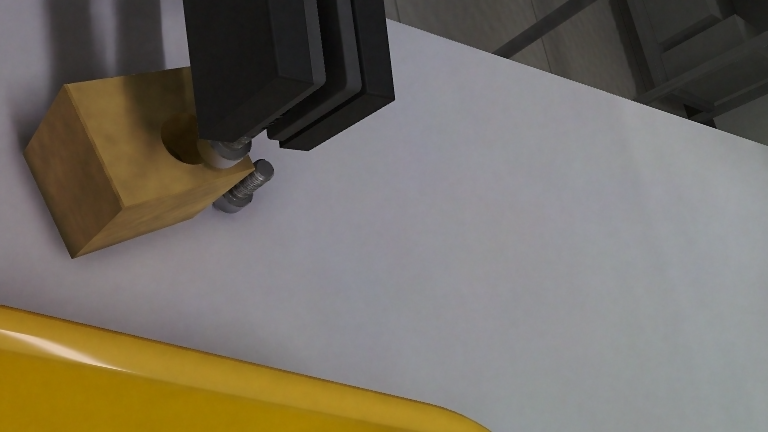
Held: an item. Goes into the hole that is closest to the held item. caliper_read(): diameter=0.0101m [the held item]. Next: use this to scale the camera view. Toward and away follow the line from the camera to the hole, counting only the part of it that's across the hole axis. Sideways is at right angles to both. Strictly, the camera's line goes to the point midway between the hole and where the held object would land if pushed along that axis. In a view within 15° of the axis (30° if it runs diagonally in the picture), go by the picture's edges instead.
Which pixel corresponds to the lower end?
(217,146)
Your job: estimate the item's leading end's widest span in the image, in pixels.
49 px
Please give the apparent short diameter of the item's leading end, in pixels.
40 px
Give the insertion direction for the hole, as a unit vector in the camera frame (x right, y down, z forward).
[-0.63, 0.33, 0.70]
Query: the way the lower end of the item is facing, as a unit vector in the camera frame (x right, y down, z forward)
[-0.63, 0.27, 0.73]
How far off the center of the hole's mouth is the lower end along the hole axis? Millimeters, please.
2.4 mm
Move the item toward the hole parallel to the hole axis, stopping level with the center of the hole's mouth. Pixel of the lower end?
(212,151)
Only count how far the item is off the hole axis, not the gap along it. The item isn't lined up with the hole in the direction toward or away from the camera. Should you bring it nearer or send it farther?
Nearer
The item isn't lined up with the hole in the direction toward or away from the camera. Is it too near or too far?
Too far
